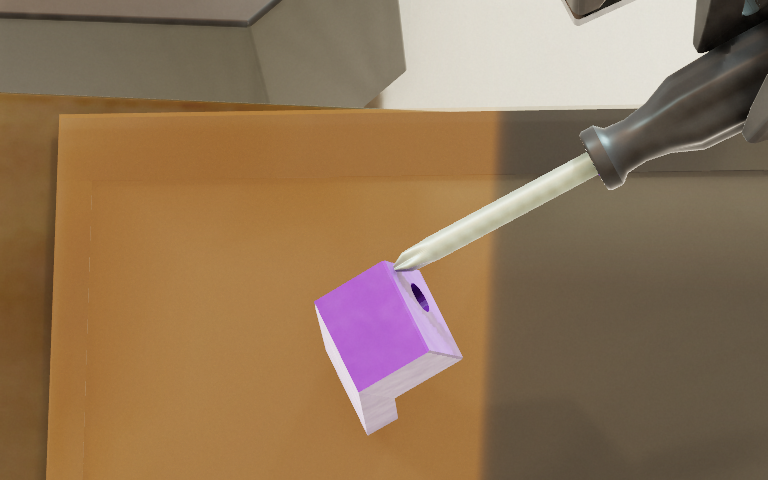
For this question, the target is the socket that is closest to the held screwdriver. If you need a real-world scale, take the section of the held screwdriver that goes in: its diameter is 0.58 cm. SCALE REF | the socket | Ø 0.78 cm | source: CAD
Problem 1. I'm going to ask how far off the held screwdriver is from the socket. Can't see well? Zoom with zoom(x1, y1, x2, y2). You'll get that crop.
zoom(330, 170, 510, 350)
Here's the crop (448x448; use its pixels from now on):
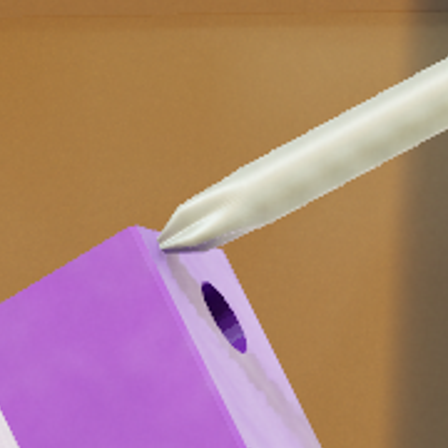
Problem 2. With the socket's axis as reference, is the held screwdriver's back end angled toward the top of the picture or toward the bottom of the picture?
Down
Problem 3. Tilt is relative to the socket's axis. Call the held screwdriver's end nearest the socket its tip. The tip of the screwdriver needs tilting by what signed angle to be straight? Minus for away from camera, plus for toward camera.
-9°
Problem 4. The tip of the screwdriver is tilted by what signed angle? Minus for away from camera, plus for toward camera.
+9°
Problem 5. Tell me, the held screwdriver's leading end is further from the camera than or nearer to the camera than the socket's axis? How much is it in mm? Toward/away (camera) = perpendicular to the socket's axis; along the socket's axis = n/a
7.6 mm nearer
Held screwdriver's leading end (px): (160, 246)
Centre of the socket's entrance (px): (224, 317)
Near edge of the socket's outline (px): (215, 323)
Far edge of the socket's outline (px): (233, 311)
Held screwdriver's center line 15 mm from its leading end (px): (302, 170)
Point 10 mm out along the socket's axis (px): (313, 265)
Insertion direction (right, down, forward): [-0.83, 0.50, 0.26]
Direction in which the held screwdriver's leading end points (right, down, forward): [-0.88, 0.47, 0.11]
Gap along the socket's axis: 0.2 mm
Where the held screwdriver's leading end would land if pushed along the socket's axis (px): (158, 247)
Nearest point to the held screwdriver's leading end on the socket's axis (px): (226, 316)
